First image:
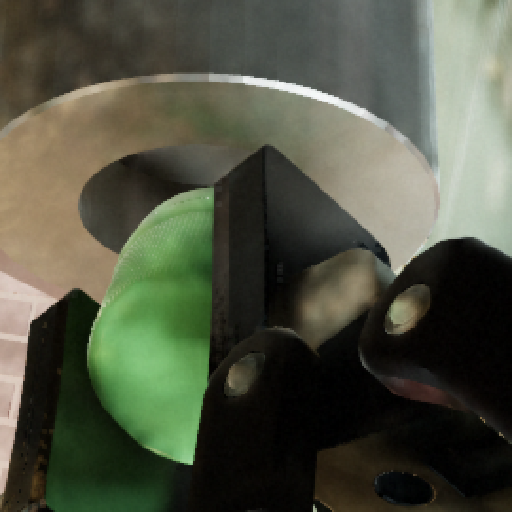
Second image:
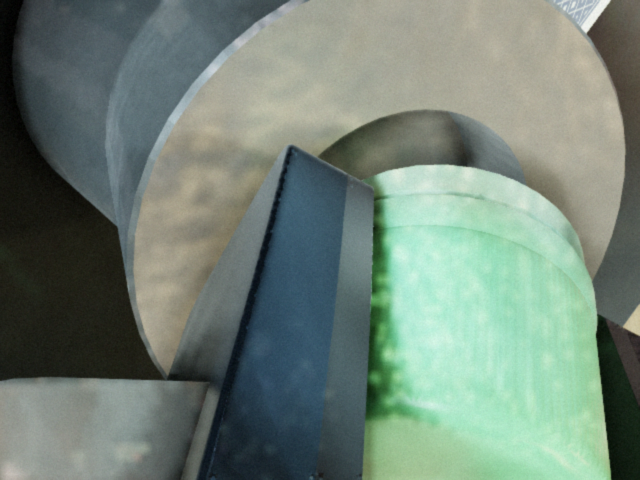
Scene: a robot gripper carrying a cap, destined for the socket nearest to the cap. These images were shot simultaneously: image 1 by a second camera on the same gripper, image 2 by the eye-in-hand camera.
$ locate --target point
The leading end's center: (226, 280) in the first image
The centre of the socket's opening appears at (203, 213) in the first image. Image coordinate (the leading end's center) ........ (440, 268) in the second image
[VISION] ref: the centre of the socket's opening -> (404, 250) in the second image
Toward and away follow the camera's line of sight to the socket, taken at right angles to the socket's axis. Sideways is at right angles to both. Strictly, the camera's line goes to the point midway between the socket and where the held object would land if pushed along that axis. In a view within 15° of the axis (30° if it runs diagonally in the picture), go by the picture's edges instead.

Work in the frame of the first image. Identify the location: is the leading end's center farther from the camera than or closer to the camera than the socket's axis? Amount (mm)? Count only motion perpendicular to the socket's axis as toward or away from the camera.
0 mm

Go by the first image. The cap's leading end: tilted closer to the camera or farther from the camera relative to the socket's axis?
farther

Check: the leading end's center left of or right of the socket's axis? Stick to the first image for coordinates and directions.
right

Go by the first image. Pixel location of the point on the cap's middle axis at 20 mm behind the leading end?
(200, 363)

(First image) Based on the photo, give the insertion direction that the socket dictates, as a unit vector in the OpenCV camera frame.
[0.06, -0.88, 0.47]

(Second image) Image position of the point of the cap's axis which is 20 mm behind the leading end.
(423, 468)

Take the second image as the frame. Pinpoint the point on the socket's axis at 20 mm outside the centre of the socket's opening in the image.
(508, 362)

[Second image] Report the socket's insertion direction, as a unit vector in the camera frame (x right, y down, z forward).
[-0.33, -0.45, 0.83]

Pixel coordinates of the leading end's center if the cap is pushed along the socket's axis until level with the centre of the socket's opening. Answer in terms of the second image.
(399, 225)

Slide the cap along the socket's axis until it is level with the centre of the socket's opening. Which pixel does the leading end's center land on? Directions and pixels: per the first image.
(228, 214)

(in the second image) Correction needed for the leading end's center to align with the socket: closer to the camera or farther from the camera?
farther
